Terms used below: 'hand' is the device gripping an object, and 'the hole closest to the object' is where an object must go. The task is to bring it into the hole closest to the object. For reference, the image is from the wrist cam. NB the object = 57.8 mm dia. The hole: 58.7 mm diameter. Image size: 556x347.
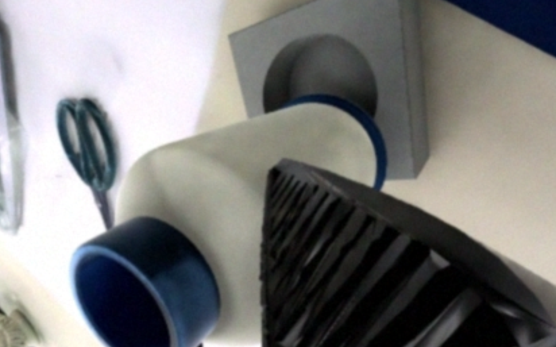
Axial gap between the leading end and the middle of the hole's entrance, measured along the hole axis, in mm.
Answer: 22 mm
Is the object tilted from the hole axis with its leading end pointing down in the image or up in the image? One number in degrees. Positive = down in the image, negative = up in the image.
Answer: 0
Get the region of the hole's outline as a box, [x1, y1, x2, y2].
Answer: [262, 33, 377, 160]
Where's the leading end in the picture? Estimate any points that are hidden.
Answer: (318, 162)
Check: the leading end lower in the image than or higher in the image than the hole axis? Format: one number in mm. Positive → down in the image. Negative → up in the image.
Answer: 25
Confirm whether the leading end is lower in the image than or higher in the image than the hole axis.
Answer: Lower
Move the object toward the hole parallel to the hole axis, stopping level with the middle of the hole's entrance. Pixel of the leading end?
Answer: (336, 148)
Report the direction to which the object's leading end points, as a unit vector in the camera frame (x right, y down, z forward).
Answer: [0.49, -0.37, 0.79]
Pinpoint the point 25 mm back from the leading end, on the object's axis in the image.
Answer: (297, 178)
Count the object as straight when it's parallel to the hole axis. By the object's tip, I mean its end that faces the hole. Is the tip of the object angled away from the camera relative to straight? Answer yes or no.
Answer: yes
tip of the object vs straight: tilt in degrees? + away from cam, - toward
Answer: +6°
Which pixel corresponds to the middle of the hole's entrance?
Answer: (314, 101)
